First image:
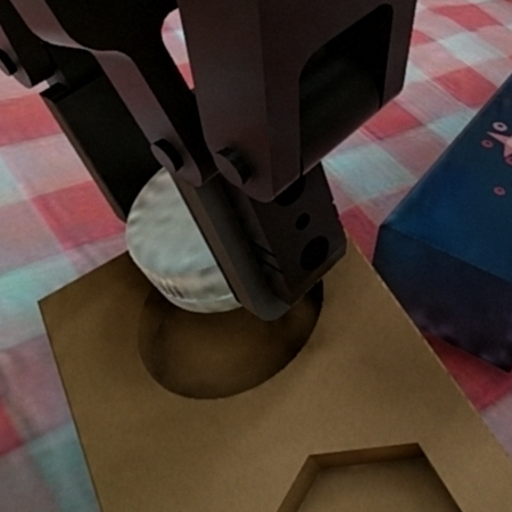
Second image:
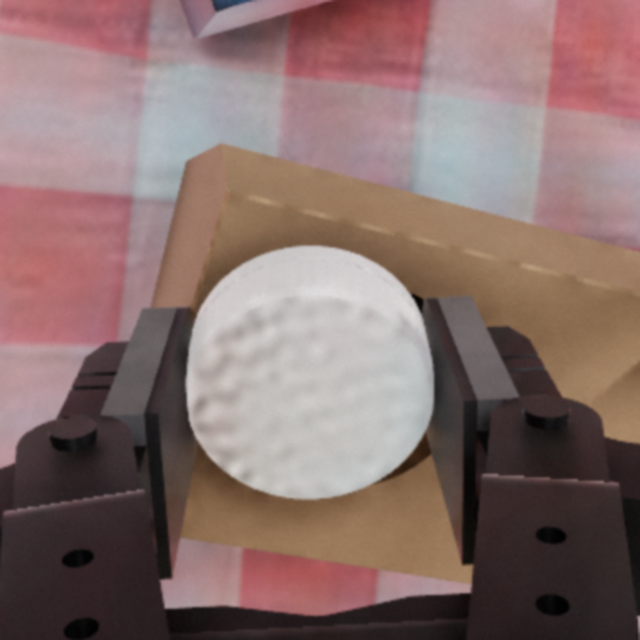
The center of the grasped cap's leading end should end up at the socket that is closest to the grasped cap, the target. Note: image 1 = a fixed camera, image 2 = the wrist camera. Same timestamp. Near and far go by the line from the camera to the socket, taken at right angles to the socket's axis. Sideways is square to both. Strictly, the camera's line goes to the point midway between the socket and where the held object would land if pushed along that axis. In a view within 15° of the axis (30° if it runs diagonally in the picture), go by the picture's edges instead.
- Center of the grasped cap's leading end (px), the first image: [237, 237]
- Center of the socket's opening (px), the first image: [230, 306]
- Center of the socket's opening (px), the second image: [352, 390]
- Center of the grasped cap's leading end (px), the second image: [309, 352]
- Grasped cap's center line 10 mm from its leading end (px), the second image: [310, 388]
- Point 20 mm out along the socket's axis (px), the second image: [373, 465]
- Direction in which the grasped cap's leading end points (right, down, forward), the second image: [-0.06, -0.41, 0.91]
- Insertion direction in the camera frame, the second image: [-0.15, -0.40, 0.90]
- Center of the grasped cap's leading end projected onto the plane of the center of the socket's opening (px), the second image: [305, 335]
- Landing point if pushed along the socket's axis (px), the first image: [245, 251]
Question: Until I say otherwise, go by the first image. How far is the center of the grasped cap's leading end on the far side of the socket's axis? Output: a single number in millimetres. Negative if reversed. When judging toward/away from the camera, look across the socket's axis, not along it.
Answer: +10
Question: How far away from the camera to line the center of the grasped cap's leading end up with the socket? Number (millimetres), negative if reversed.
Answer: -10
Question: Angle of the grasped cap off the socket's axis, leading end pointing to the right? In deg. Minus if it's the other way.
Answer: +1.4
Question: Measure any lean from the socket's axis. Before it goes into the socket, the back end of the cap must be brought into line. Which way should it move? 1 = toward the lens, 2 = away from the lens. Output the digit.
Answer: 1
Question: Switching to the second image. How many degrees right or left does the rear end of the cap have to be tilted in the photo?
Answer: 5.5° right.
